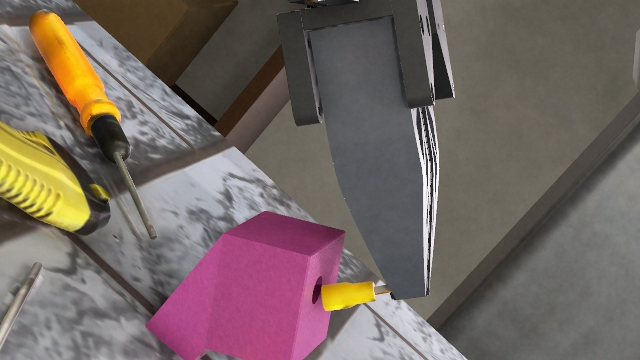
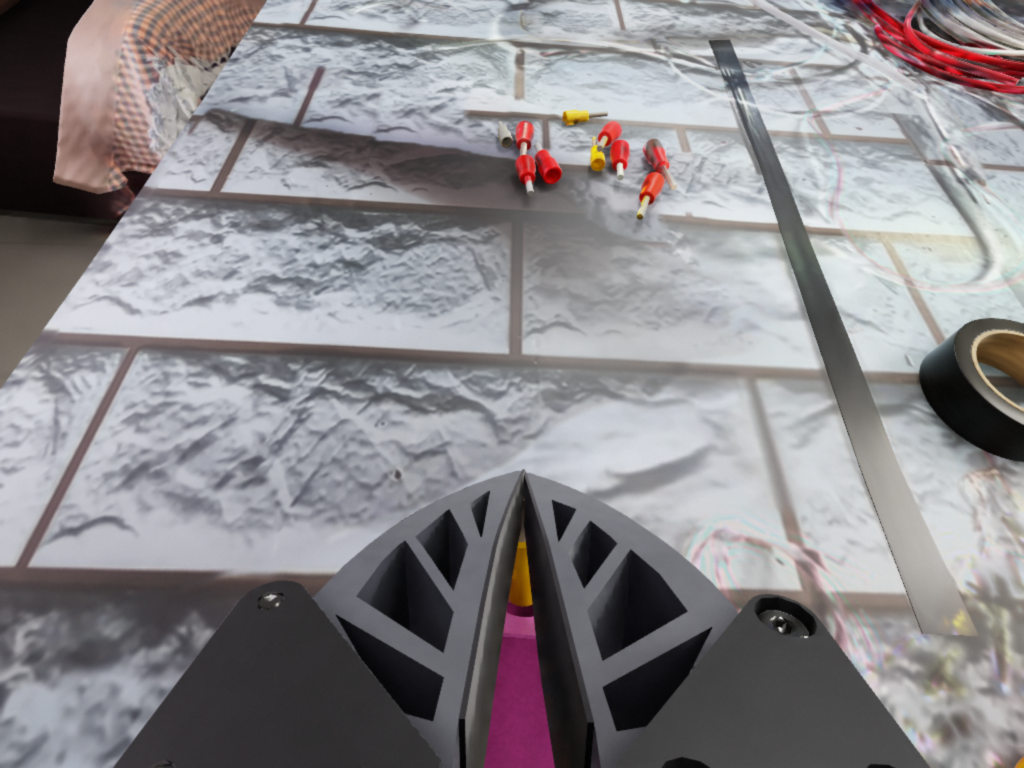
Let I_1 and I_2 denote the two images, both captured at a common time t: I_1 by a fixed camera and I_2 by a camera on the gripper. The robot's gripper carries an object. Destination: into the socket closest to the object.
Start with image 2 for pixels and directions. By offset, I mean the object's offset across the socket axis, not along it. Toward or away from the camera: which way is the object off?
Away from the camera
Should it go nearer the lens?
Yes
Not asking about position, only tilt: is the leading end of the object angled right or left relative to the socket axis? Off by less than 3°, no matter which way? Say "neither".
Right
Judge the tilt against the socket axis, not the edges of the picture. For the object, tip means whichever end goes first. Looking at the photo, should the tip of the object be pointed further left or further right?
It should be pointed further left.
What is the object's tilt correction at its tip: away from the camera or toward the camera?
The tip needs 22° toward the camera.
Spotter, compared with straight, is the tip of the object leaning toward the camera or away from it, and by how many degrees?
Away from the camera, 22°
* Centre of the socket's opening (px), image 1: [317, 290]
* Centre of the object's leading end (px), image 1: [323, 298]
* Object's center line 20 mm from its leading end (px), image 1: [388, 289]
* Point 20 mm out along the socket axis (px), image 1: [379, 306]
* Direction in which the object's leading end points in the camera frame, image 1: [-0.97, 0.16, 0.17]
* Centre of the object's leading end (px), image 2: [523, 595]
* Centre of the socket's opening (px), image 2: [520, 609]
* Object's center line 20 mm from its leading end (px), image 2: [521, 523]
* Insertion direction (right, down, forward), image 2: [-0.12, 0.99, -0.06]
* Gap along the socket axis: 2.7 mm
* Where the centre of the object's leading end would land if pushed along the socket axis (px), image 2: [522, 606]
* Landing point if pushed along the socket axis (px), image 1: [315, 296]
